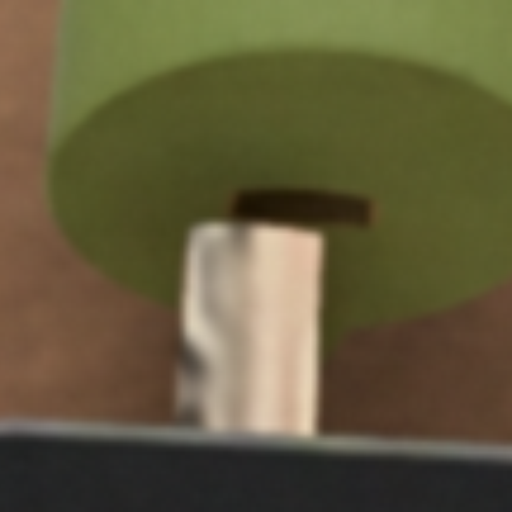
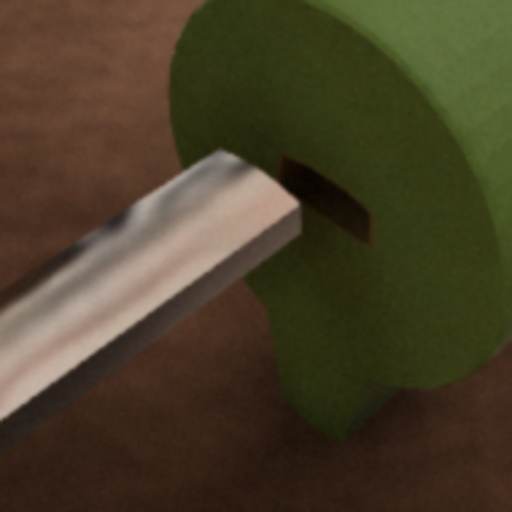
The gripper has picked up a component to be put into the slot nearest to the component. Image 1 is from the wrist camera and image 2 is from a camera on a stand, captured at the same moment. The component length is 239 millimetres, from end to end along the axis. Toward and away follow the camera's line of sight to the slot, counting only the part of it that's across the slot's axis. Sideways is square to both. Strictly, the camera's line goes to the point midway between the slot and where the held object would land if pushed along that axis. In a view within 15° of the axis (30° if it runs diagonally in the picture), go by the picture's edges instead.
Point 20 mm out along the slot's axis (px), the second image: [186, 297]
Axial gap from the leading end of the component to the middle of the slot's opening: 5.4 mm
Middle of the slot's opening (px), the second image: [325, 196]
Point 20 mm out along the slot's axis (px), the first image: [298, 388]
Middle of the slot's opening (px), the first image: [303, 205]
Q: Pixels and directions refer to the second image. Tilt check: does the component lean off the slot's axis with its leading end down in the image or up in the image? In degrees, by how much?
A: 0°
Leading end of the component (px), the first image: [254, 239]
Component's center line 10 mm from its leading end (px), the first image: [250, 331]
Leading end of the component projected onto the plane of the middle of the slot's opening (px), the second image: [294, 161]
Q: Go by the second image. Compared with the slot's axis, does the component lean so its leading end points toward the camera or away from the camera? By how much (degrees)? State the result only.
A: Toward, 1°
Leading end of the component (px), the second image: [258, 186]
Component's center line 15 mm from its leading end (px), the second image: [150, 261]
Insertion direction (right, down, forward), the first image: [0.07, -0.91, 0.41]
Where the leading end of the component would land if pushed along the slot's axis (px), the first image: [256, 190]
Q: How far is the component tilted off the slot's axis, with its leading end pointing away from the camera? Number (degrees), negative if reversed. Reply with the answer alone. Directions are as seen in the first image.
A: 0
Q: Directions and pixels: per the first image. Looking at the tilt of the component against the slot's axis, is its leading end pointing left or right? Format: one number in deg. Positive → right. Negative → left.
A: 0
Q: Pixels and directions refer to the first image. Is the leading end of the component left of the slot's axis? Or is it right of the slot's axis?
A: Left
